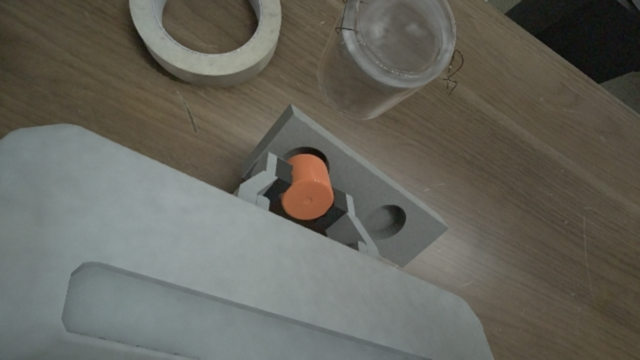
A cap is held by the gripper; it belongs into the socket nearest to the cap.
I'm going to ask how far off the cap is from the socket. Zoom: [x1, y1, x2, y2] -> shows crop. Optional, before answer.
[250, 110, 350, 210]
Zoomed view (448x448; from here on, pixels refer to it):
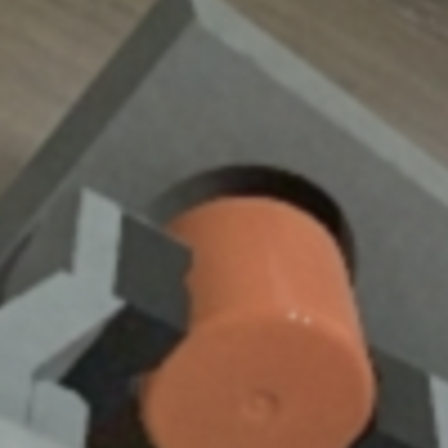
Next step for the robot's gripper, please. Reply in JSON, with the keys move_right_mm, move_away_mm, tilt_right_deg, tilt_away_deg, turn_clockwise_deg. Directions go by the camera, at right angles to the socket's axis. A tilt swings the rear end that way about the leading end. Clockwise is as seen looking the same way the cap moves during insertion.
{"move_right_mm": 0.2, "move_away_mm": 0.2, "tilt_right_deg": 4, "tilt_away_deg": -2, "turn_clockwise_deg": 0}
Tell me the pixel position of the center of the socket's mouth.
(239, 272)
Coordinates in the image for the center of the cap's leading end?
(241, 287)
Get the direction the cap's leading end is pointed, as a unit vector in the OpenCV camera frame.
[-0.13, -0.57, 0.81]
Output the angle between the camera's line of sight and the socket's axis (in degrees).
32
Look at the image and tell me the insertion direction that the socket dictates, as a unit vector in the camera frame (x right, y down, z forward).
[-0.19, -0.53, 0.83]
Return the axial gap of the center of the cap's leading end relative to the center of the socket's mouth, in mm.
4.1
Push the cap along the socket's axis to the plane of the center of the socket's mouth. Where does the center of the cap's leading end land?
(236, 271)
